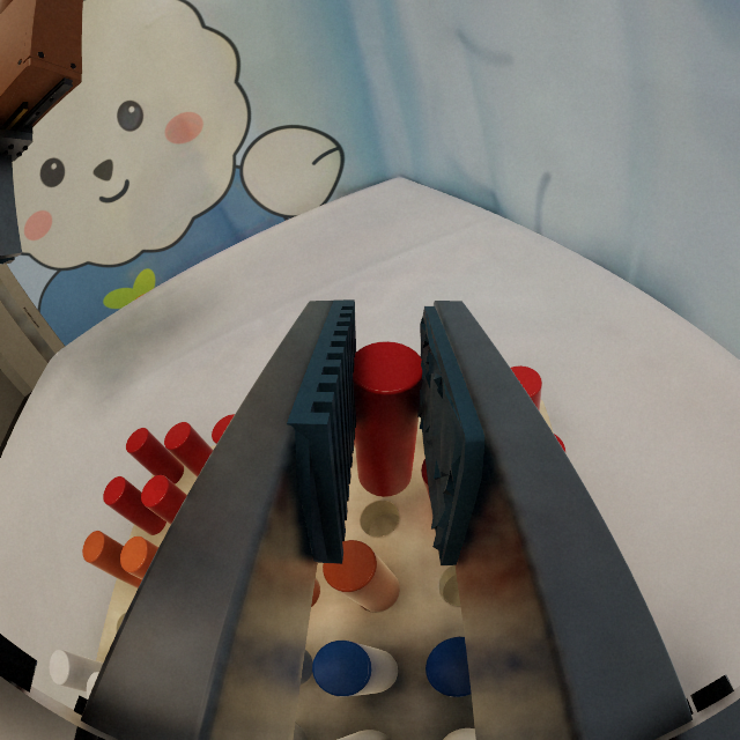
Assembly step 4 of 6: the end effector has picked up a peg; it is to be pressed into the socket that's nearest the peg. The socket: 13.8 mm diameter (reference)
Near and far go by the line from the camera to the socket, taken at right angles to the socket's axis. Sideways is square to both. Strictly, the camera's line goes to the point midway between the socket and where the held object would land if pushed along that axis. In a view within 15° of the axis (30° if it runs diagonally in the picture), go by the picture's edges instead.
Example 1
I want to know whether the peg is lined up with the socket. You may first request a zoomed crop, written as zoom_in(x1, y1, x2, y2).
zoom_in(250, 330, 520, 600)
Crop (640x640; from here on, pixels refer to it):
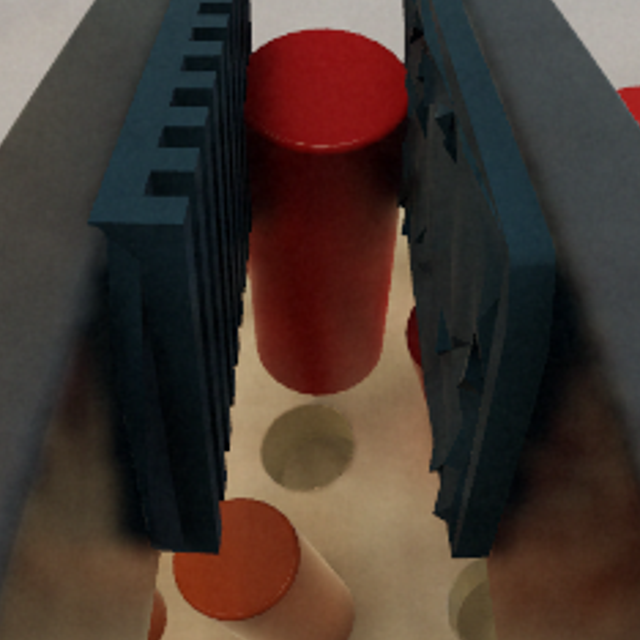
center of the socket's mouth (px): [306, 445]
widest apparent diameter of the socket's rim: 95 px
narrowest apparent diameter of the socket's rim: 82 px
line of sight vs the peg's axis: 30 deg
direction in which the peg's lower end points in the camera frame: [0.02, 0.72, 0.69]
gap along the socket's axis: 32 mm
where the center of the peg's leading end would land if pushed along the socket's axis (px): [373, 450]
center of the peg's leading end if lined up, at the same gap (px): [237, 337]

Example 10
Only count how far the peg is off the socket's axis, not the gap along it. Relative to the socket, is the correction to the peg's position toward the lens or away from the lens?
Away from the lens

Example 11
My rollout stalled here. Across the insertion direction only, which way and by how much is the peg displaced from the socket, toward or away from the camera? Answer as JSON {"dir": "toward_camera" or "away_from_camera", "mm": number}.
{"dir": "toward_camera", "mm": 6}

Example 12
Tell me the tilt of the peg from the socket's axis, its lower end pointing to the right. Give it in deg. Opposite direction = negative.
-13

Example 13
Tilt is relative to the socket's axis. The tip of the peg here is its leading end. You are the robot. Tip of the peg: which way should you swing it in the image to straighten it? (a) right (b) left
a

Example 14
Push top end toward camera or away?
away
